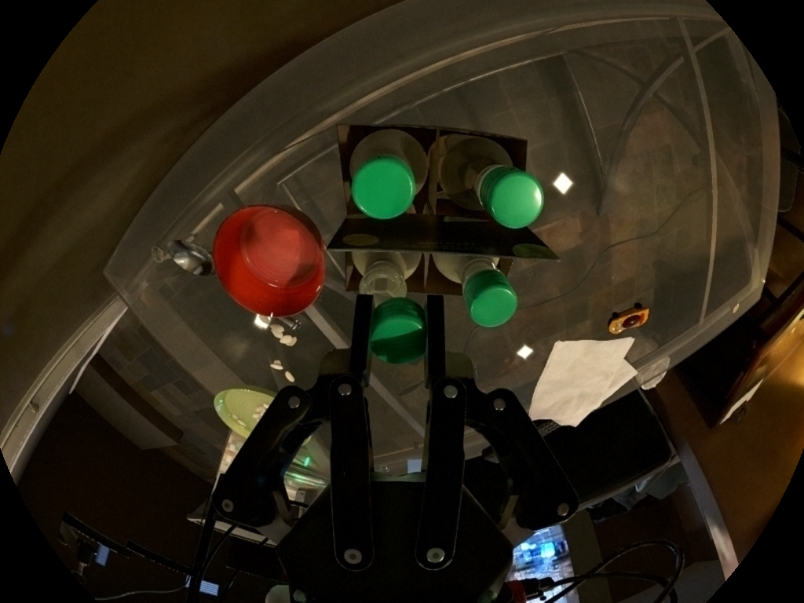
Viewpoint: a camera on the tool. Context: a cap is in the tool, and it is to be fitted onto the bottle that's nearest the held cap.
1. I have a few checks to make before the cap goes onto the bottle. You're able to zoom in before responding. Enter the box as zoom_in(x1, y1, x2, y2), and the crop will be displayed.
zoom_in(320, 260, 450, 390)
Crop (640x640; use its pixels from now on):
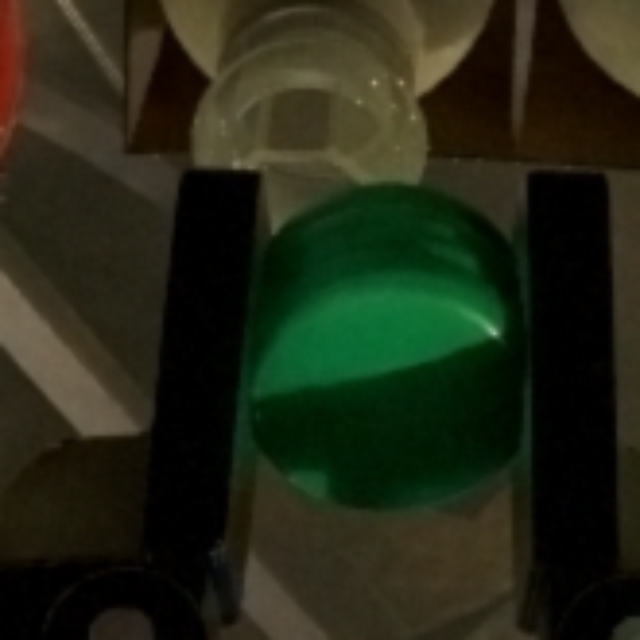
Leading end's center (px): (389, 297)
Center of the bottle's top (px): (301, 231)
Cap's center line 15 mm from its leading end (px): (389, 389)
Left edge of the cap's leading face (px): (252, 291)
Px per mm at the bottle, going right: 10.2
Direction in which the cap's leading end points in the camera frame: [-0.01, -0.47, 0.88]
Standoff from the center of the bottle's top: 8.6 mm
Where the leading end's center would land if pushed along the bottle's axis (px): (389, 245)
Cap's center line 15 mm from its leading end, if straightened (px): (389, 402)
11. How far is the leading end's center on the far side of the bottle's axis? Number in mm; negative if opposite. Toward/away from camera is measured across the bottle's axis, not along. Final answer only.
1.3
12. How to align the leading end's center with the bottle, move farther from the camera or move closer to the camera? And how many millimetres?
Closer, 1.3 mm
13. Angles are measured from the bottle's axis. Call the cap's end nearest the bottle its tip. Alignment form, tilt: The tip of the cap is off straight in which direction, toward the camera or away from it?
The tip is off straight by 5.2° away from the camera.
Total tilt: 5.3 deg
